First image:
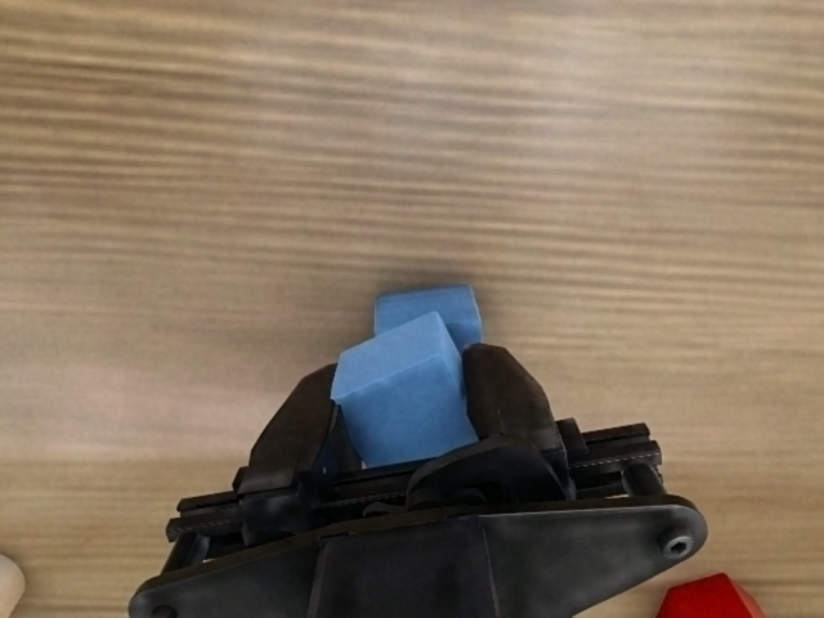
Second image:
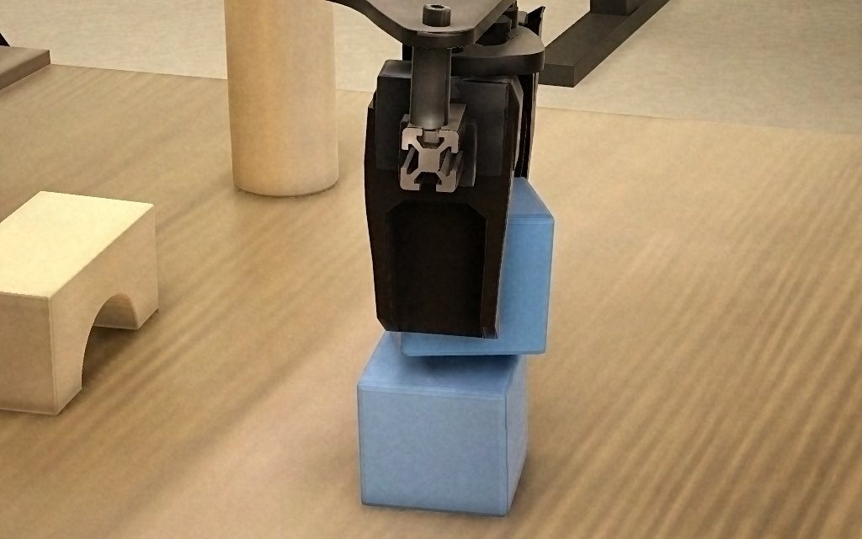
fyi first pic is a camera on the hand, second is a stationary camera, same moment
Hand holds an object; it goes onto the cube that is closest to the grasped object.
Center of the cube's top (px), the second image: (443, 355)
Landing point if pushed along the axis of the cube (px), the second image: (461, 344)
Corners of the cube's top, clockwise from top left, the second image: (386, 321), (529, 331), (504, 392), (353, 381)

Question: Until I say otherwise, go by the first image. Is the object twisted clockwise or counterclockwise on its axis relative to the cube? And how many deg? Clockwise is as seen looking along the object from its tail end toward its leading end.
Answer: Counterclockwise, 20.7°

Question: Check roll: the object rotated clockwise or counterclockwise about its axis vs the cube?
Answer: Counterclockwise
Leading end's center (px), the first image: (410, 374)

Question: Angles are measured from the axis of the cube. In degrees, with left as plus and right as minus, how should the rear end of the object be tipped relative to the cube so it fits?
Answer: -3.5°

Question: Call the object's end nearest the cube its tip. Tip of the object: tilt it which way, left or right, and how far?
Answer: 3.5° to the left
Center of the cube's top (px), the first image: (432, 373)
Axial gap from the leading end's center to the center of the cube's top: 0.3 cm

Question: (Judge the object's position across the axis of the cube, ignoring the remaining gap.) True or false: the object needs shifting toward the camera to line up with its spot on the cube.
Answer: False
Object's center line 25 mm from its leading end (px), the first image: (408, 422)
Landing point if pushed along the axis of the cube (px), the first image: (409, 368)
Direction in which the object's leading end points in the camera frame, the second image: [-0.05, 0.95, 0.32]

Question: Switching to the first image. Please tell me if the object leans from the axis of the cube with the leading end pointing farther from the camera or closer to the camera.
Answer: Farther

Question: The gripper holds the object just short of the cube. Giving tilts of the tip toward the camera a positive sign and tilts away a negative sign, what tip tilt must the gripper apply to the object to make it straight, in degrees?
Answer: +3.0°
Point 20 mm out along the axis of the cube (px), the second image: (442, 260)
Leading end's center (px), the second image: (460, 328)

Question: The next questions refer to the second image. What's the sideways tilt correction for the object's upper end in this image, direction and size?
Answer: Left, 3.6°

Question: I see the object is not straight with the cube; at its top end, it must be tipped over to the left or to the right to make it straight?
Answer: It must be tipped to the left.

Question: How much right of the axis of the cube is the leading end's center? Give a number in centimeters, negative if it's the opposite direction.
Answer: +0.3
